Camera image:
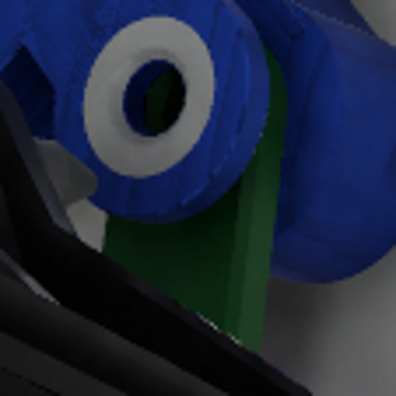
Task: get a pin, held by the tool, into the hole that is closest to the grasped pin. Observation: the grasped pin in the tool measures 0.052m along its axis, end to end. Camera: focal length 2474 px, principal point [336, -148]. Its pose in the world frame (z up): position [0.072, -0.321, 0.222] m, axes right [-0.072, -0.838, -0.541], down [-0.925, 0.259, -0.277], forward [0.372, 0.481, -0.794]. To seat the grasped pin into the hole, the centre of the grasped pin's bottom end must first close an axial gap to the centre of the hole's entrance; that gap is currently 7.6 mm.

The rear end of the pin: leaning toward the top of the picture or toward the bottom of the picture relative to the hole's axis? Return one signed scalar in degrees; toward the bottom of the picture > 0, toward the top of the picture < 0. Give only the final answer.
4.6

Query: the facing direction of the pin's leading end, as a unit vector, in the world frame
[0.10, 0.02, -0.99]

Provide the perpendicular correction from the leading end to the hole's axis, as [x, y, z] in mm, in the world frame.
[9.8, -1.9, 0.0]

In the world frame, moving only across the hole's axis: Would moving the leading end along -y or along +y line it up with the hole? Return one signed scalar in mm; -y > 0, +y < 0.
1.9

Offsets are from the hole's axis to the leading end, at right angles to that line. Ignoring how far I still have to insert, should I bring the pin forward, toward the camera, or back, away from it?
I should bring it back.

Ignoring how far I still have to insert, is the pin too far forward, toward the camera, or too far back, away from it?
It's too far forward.
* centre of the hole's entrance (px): [147, 96]
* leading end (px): [88, 183]
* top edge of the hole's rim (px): [160, 53]
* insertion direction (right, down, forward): [0.54, 0.28, 0.79]
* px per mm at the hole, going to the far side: 7.9
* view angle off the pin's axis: 36.9°
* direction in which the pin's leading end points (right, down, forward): [0.51, 0.19, 0.84]
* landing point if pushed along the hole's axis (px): [136, 197]
